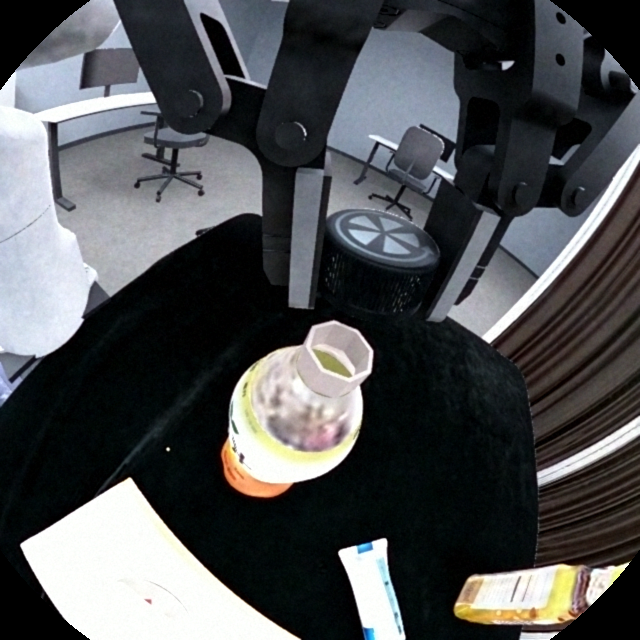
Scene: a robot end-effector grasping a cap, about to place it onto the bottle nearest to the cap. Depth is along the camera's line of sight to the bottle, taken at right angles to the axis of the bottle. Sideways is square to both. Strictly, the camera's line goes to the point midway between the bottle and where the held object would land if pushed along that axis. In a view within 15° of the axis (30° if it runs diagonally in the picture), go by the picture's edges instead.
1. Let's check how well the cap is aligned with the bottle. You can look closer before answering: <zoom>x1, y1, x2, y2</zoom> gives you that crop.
<zoom>190, 190, 460, 460</zoom>
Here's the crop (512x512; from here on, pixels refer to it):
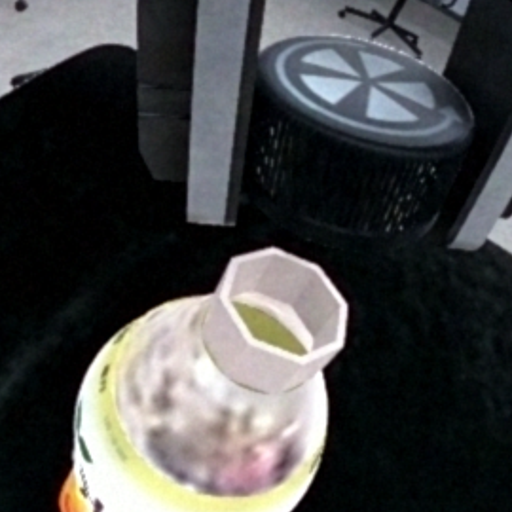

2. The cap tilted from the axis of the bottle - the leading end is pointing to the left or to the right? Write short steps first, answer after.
Leading end at (339, 173)
10 mm back along its center line: (356, 119)
If it were straight, that would be at (370, 122)
The difference has a component of 13.4 px to the left
At about 7.18 px/mm, that's 13.4 / 7.18 = 1.9 mm
Its tail end leans asin(1.9 / 10) = 11° that way, so its leading end points to the right
So: right

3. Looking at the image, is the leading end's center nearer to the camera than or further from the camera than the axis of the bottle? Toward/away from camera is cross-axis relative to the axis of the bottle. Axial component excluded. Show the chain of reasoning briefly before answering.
Leading end at (339, 173), bottle at (287, 301)
Gap along the axis ≈ 27.5 mm
Pushed straight on, it lands at (272, 282)
Its miss has a component of 7.4 px further from the camera
Scale that way ≈ 3.93 px/mm
Offset = 7.4 / 3.93 = 1.9 mm
So: further

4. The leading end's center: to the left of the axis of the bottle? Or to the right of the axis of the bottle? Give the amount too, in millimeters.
left, 4.2 mm

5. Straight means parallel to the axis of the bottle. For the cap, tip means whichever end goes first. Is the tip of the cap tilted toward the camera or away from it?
away

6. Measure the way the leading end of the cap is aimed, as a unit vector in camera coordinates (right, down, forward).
[-0.13, 0.67, 0.73]

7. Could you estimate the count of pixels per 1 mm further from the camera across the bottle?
4.0

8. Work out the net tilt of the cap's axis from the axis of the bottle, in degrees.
12°
